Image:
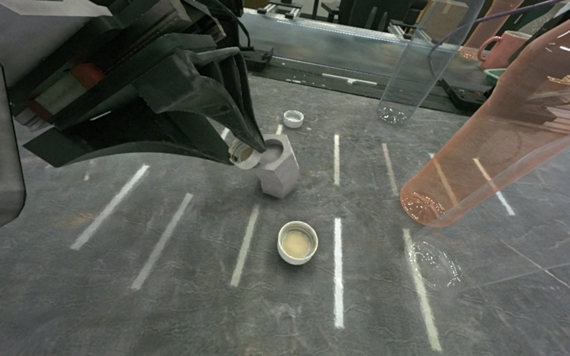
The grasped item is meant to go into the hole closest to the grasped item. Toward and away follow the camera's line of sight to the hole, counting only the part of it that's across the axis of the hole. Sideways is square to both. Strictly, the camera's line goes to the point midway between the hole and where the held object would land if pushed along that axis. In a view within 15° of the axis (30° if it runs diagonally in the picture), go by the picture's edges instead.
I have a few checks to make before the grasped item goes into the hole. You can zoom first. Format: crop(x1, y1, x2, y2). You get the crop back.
crop(180, 110, 290, 220)
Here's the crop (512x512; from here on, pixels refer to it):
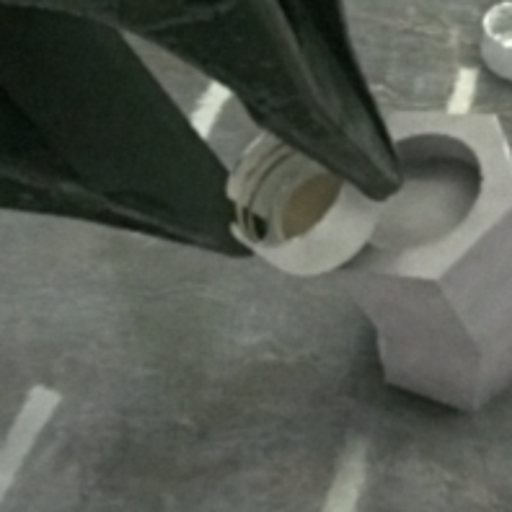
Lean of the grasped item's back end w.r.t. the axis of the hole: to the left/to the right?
left
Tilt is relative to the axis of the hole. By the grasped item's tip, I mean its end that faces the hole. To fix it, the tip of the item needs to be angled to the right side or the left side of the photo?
It needs to be angled to the left side.
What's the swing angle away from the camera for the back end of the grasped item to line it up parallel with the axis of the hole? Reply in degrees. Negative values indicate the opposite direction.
2
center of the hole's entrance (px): (413, 189)
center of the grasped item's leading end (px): (323, 214)
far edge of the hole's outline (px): (383, 147)
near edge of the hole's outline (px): (446, 234)
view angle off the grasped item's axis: 43°
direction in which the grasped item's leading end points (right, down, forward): [0.37, 0.37, 0.85]
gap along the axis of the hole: 3.4 mm
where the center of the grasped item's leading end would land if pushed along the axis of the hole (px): (329, 223)
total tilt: 8°
